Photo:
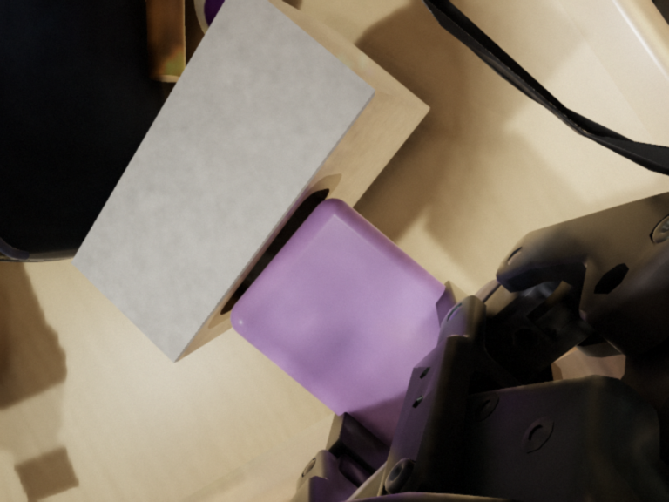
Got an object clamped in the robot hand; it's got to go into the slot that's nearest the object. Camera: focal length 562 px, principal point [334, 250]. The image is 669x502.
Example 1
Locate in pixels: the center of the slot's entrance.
[274, 252]

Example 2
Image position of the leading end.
[277, 254]

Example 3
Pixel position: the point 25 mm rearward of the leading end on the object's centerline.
[340, 307]

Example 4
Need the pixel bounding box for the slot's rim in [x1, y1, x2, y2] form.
[213, 186, 334, 319]

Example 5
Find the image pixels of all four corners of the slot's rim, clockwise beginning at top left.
[308, 192], [334, 186], [247, 301], [213, 319]

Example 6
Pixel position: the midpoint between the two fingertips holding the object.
[417, 360]

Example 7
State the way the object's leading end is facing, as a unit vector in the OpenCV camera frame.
[-0.77, -0.64, -0.04]

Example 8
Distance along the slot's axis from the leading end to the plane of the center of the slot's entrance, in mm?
2.8 mm

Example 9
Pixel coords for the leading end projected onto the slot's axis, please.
[281, 258]

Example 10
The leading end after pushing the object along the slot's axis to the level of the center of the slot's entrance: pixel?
[270, 248]

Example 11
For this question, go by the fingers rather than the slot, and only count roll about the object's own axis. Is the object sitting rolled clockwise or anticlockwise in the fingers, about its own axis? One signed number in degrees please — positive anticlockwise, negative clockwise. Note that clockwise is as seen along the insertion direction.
-13

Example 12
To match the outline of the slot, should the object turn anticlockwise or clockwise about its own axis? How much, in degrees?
22° anticlockwise

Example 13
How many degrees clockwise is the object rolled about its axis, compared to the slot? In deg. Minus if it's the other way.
+22

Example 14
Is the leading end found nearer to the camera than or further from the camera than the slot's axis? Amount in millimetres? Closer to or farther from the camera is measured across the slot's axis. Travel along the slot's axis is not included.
9.1 mm nearer

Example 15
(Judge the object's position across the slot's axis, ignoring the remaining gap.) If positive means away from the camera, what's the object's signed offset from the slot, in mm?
-9.1 mm

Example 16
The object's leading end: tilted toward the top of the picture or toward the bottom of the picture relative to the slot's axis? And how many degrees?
3° down

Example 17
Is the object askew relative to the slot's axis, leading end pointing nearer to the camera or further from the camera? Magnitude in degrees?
10° nearer

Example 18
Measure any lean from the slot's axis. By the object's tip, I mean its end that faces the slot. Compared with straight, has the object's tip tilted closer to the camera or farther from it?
Closer to the camera.
